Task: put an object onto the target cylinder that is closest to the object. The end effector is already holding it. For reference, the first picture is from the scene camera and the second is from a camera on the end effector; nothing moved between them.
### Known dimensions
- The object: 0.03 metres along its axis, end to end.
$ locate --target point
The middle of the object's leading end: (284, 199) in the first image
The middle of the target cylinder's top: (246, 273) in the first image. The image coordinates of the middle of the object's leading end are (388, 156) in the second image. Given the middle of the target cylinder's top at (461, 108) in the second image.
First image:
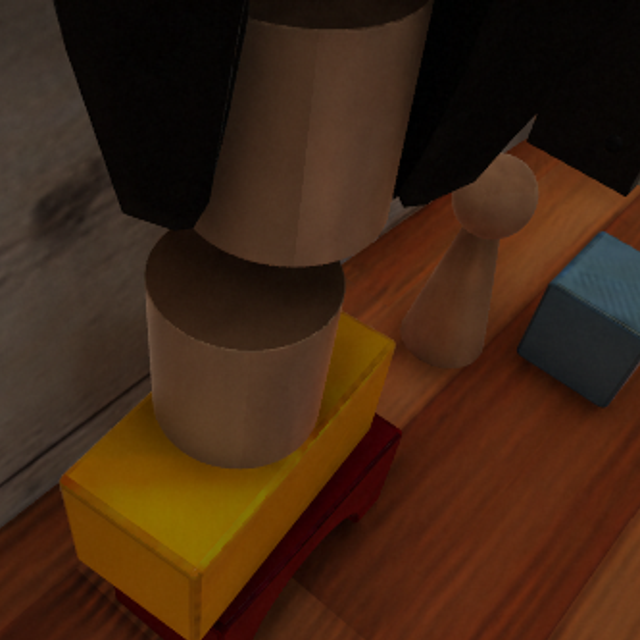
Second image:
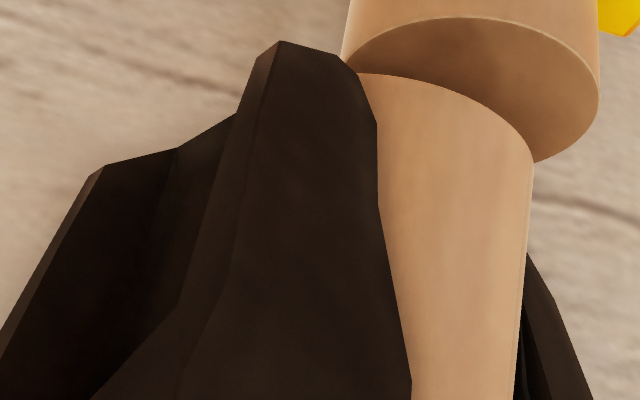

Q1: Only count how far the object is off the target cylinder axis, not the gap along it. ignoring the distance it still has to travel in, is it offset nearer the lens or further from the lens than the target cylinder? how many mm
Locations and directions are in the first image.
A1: further from the lens, 6.0 mm

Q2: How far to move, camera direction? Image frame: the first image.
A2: 6.0 mm toward the camera.

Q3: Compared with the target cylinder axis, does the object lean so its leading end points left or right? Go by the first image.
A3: right

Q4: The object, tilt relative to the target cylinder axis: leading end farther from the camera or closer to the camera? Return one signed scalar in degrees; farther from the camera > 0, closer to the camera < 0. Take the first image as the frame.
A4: -3

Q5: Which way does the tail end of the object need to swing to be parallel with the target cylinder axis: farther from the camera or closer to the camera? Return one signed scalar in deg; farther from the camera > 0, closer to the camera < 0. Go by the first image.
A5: -3
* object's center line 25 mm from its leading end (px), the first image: (300, 14)
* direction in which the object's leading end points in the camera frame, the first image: [-0.08, 0.63, 0.77]
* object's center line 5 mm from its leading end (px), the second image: (380, 199)
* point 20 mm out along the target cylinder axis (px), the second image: (444, 274)
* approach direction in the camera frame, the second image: [0.18, -0.87, 0.46]
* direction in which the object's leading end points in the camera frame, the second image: [0.22, -0.88, 0.41]
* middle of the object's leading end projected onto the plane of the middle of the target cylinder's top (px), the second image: (399, 88)
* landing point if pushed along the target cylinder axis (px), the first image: (278, 248)
